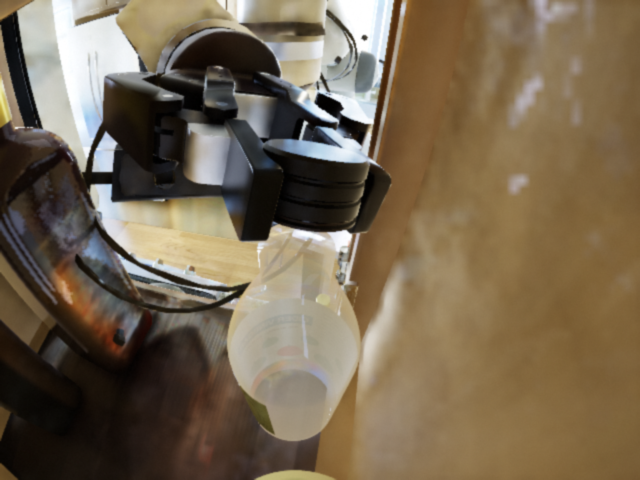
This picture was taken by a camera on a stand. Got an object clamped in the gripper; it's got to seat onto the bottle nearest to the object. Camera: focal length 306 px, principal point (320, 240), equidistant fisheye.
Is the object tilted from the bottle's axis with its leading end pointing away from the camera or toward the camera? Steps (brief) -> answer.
If it were straight, the object would be seen about 51° from end-on
It's seen about 70° from end-on
Its tail end leans 70 - 51 = 19° away from the camera, so its leading end points toward the camera
=> toward
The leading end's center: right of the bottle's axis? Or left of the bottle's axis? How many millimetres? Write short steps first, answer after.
Leading end at (305, 210), bottle at (296, 247)
Gap along the axis ≈ 14.3 mm
Pushed straight on, it lands at (303, 245)
Its miss has a component of 6.5 px right
Scale that way ≈ 3.12 px/mm
Offset = 6.5 / 3.12 = 2.1 mm
=> right, 2.1 mm
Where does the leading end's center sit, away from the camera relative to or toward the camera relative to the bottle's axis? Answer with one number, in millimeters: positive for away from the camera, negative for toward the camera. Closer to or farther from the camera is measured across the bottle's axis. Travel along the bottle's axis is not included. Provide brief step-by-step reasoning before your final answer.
Leading end at (305, 210), bottle at (296, 247)
Gap along the axis ≈ 14.3 mm
Pushed straight on, it lands at (303, 245)
Its miss has a component of 2.3 px away from the camera
Scale that way ≈ 2.23 px/mm
Offset = 2.3 / 2.23 = 1.0 mm
=> 1.0
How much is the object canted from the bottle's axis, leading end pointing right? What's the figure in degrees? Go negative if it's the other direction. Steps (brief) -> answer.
Leading end at (305, 210)
10 mm back along its center line: (311, 177)
If it were straight, that would be at (307, 181)
The difference has a component of 4.0 px right
At about 3.65 px/mm, that's 4.0 / 3.65 = 1.1 mm
Its tail end leans asin(1.1 / 10) = 6° that way, so its leading end points left
=> -6
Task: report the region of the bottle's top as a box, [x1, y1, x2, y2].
[257, 221, 336, 278]
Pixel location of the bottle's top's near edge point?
(295, 278)
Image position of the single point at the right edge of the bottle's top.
(336, 249)
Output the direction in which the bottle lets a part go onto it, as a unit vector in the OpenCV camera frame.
[-0.08, 0.72, 0.69]
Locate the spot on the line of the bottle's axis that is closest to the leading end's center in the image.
(298, 212)
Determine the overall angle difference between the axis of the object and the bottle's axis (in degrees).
19 degrees
